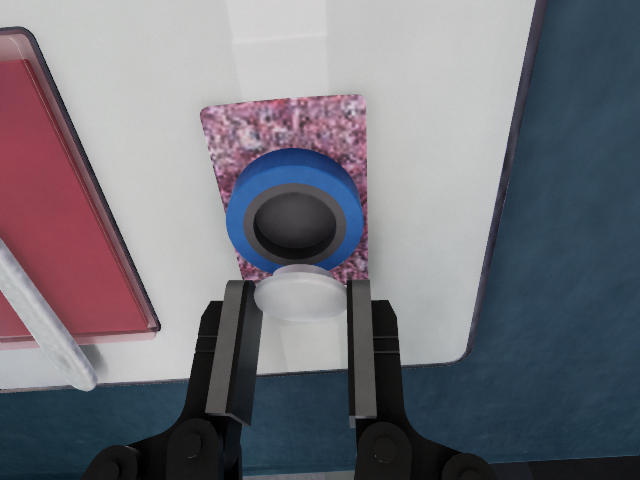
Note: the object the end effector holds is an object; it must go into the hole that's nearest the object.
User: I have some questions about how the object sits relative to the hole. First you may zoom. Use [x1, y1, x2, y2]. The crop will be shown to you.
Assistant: [180, 130, 390, 340]
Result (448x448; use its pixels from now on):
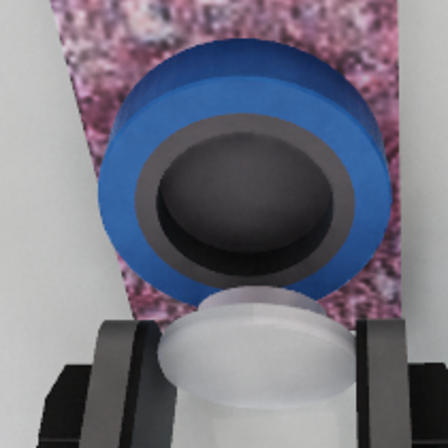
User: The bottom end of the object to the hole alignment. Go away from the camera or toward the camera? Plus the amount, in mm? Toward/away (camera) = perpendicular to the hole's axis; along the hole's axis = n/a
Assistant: 0.4 mm away
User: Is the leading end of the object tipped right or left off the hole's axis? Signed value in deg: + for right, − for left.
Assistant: +1
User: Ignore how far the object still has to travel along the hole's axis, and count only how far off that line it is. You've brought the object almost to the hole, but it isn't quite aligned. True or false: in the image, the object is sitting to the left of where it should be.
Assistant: False
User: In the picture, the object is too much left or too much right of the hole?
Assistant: Too much right
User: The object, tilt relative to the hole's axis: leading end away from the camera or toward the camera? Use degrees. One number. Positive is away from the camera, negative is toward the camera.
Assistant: -20
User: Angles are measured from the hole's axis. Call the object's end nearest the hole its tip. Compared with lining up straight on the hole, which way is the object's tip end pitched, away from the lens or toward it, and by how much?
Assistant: Toward the lens, 20°
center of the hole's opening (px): (245,208)
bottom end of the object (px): (261,318)
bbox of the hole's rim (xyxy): [156, 132, 333, 276]
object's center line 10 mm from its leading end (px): (258,381)
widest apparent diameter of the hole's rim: 178 px
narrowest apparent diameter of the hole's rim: 143 px
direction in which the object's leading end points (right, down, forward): [0.02, -0.84, 0.54]
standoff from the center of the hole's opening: 27.5 mm
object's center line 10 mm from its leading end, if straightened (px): (260,367)
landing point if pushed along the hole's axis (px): (264,207)
